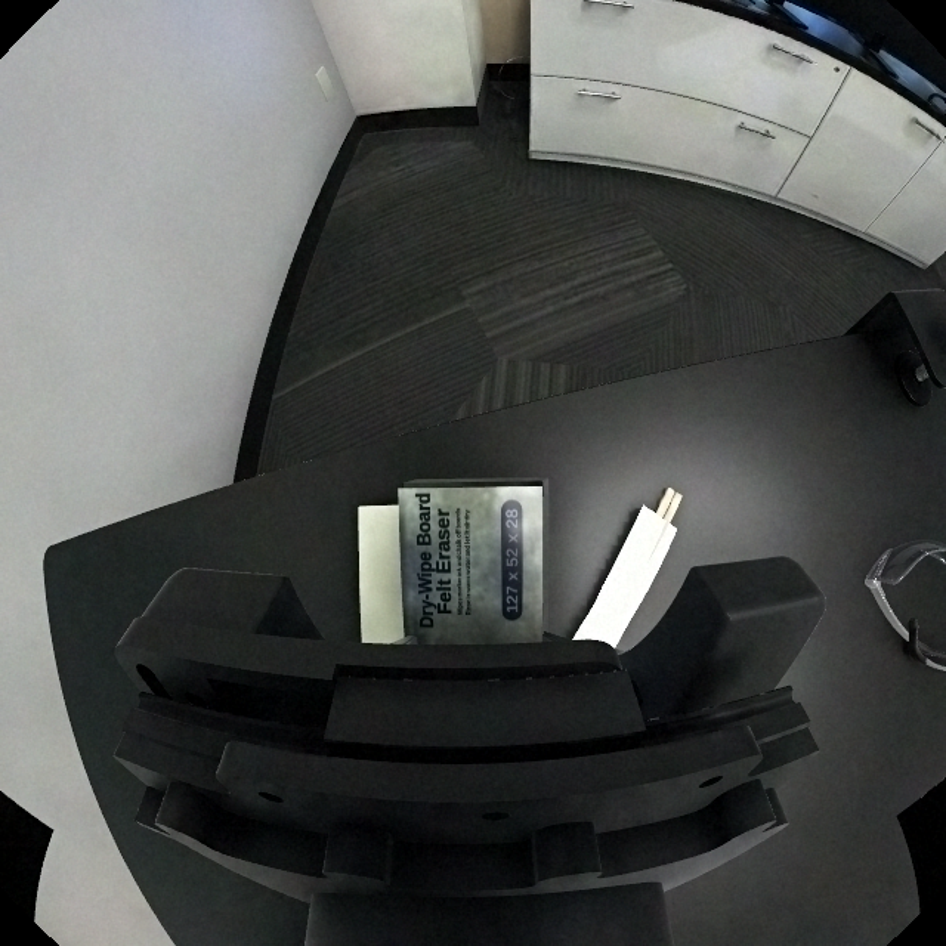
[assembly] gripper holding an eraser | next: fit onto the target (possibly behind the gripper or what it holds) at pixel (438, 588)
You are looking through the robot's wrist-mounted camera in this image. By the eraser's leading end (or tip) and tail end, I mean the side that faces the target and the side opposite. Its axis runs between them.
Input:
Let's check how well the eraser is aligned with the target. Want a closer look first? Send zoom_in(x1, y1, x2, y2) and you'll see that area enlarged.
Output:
zoom_in(180, 360, 680, 860)
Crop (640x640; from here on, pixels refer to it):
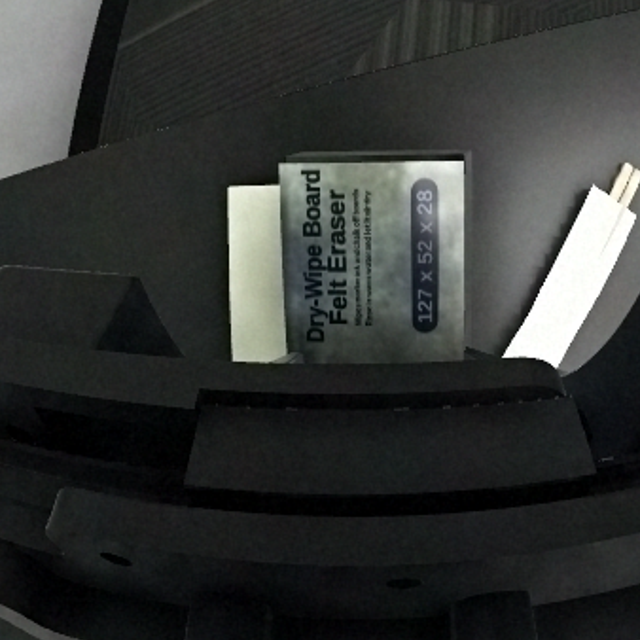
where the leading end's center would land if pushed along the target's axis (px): [392, 339]
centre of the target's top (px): [331, 292]
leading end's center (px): [388, 345]
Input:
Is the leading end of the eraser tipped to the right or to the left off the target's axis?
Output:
left
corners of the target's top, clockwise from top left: [227, 185], [436, 176], [444, 398], [233, 394]
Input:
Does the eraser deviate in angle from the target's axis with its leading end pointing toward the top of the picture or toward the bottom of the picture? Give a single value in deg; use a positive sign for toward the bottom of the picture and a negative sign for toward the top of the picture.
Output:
-10.0
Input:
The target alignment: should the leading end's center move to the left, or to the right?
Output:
left
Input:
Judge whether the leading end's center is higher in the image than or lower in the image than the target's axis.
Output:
lower
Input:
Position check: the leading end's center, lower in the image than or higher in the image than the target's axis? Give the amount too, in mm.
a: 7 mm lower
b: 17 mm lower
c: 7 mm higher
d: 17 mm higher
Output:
b
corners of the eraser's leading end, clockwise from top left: [301, 152], [471, 149], [464, 500], [316, 500]
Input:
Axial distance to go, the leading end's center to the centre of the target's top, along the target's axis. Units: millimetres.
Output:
Hard to tell from nearly end-on: probably 0 to 21 mm. A side view would settle it.
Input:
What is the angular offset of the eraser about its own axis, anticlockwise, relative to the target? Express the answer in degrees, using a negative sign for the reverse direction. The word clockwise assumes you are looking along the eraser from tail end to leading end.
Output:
-1.7
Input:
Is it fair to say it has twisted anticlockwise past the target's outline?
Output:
No
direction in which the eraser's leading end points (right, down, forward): [0.04, 0.02, 1.00]
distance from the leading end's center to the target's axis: 27 mm
